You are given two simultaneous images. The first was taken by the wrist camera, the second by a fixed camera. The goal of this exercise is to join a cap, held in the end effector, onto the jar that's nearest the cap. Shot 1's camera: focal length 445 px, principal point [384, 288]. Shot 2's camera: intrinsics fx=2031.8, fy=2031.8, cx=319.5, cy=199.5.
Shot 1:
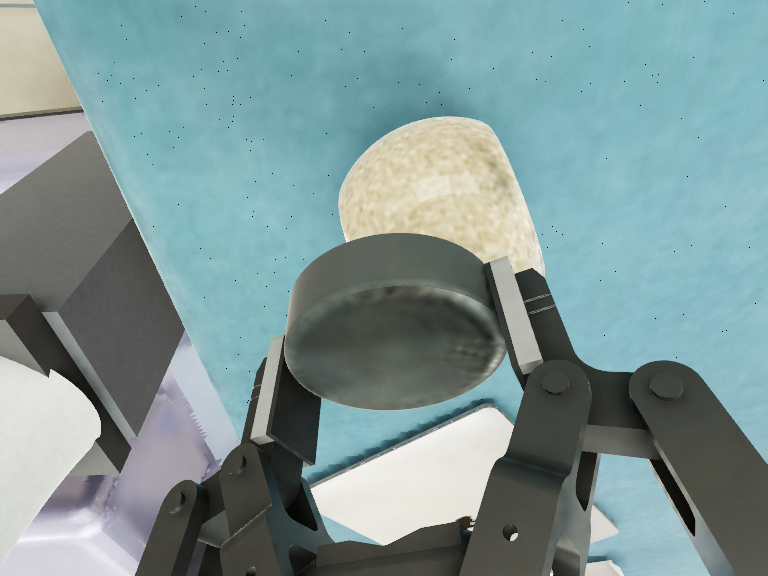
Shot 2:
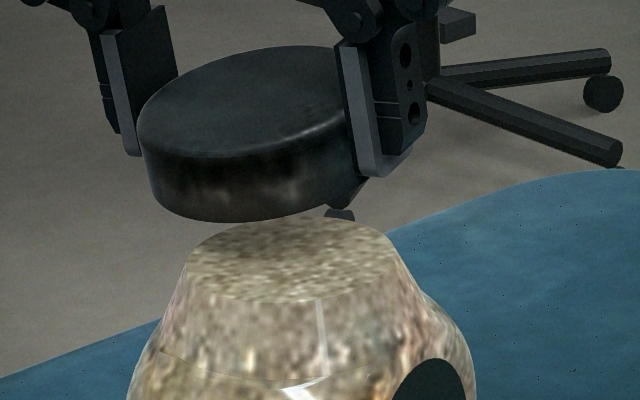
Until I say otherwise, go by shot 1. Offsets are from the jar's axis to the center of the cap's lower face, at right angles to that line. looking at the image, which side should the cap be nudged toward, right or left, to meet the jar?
right
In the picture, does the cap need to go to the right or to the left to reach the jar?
It needs to go to the right.
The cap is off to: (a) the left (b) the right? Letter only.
a
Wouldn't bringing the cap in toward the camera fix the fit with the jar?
No
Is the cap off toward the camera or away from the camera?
toward the camera
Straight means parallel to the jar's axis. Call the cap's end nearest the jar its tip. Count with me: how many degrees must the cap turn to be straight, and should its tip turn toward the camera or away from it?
9 degrees, away from the camera.
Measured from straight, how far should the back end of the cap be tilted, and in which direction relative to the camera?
9°, toward the camera
